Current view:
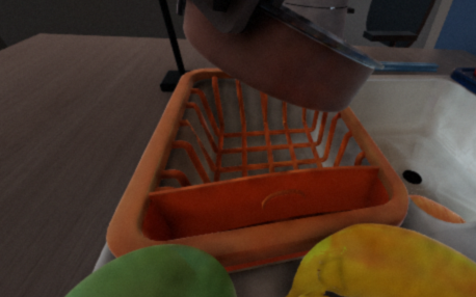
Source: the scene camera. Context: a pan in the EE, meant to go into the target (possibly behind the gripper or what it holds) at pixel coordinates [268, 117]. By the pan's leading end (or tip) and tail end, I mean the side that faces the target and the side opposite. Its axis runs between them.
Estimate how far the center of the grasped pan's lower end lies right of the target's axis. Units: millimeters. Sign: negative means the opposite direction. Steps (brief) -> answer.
Leading end at [274, 70], target at [268, 117]
Gap along the axis ≈ 28.5 mm
Pushed straight in, it lands at [275, 115]
Its miss has a component of 6.4 px right
Scale that way ≈ 1.66 px/mm
Offset = 6.4 / 1.66 = 3.9 mm
So: 3.9

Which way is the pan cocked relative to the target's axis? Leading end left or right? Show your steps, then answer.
Leading end at [274, 70]
20 mm back along its center line: [289, 34]
If it were straight, that would be at [274, 31]
The difference has a component of 15.6 px right
At about 2.03 px/mm, that's 15.6 / 2.03 = 7.7 mm
Its tail end leans asin(7.7 / 20) = 23° that way, so its leading end points left
So: Left

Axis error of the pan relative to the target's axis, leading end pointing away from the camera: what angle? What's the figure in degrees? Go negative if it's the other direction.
-7

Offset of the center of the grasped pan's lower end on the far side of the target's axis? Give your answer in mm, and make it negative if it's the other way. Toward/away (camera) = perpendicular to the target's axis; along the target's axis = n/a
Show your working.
Leading end at [274, 70], target at [268, 117]
Gap along the axis ≈ 28.5 mm
Pushed straight in, it lands at [275, 115]
Its miss has a component of 2.4 px away from the camera
Scale that way ≈ 0.89 px/mm
Offset = 2.4 / 0.89 = 2.7 mm
So: 2.7
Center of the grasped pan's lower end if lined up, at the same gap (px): [267, 72]
